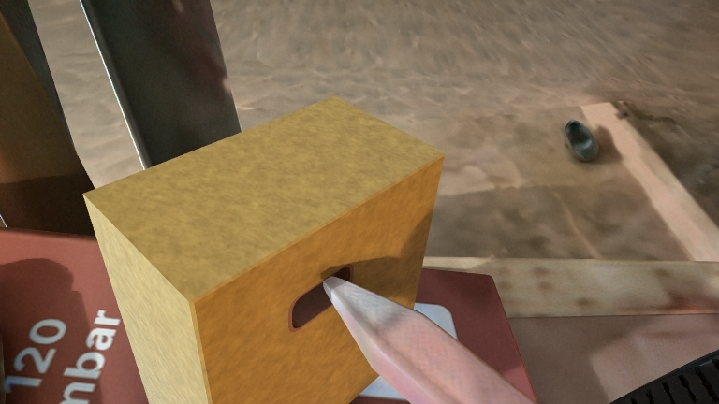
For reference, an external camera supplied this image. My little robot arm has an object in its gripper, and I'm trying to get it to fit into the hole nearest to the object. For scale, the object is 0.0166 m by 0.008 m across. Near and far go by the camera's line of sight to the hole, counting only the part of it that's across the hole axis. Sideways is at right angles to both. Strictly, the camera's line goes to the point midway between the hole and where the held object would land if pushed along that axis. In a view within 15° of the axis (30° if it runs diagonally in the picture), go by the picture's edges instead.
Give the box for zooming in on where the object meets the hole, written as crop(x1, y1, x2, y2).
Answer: crop(190, 114, 480, 404)
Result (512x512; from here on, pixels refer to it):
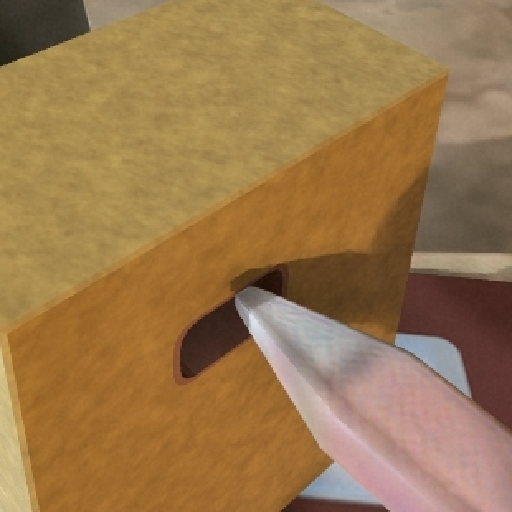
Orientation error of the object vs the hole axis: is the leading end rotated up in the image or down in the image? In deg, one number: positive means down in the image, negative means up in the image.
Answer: -2
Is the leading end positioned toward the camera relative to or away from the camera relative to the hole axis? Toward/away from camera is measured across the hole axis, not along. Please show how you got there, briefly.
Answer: Leading end at [241, 293], hole at [233, 323]
Gap along the axis ≈ 3.5 mm
Pushed straight in, it lands at [223, 278]
Its miss has a component of 35.8 px toward the camera
Scale that way ≈ 3.58 px/mm
Offset = 35.8 / 3.58 = 10.0 mm
=> toward
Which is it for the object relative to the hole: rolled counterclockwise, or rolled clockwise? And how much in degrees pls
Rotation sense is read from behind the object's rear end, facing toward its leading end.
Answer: 6° clockwise
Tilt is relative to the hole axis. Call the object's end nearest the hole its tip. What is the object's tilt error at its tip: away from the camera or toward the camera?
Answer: The tip is off by 6° toward the camera.
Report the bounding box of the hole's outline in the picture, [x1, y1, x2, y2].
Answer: [180, 270, 283, 377]
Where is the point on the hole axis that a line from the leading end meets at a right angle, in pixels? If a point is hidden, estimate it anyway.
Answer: [250, 337]
